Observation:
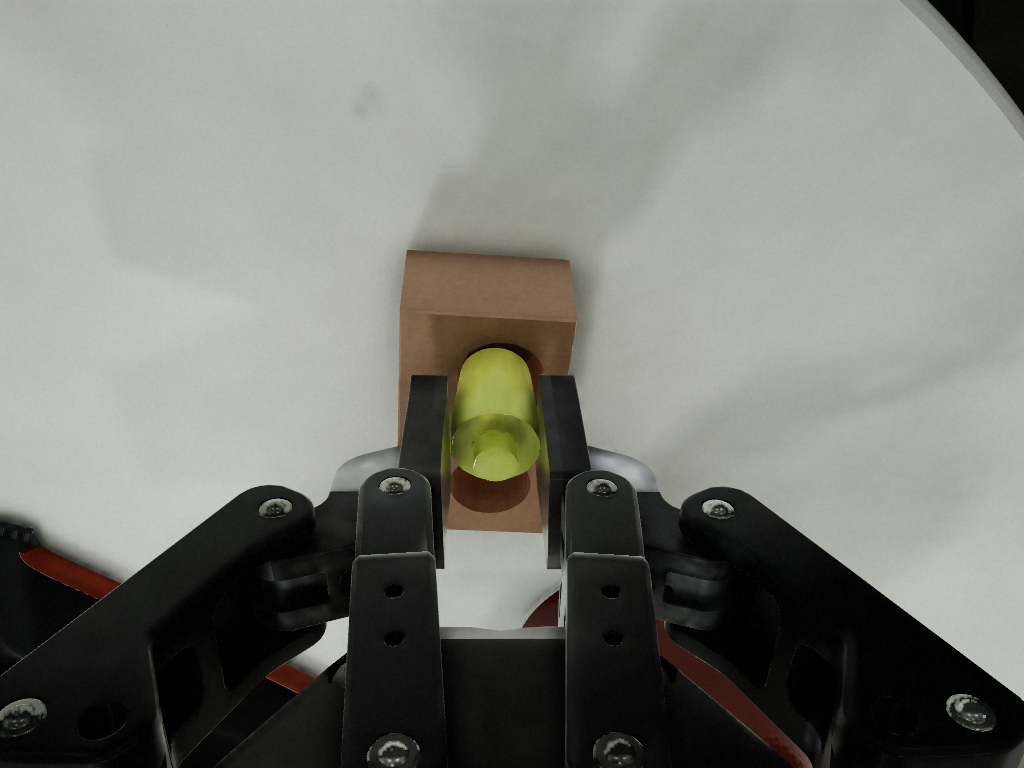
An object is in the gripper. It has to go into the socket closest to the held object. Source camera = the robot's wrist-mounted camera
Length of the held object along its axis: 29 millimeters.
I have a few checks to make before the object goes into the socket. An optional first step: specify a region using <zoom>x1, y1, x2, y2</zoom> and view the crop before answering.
<zoom>380, 290, 610, 520</zoom>
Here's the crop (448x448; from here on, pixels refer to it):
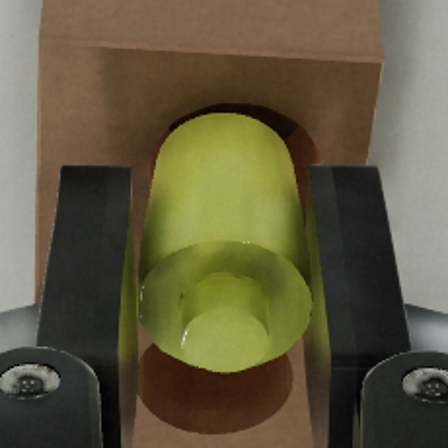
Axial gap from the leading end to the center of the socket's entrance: 2.5 mm
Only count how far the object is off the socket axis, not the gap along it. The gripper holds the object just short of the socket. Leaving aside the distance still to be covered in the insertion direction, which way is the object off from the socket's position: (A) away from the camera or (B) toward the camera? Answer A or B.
B
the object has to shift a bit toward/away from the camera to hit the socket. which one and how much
away, 3.1 mm
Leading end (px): [223, 166]
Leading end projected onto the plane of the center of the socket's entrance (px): [223, 152]
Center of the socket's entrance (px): [235, 173]
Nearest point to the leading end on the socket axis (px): [235, 187]
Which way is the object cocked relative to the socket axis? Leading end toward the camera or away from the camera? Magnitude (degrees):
0.9 degrees away
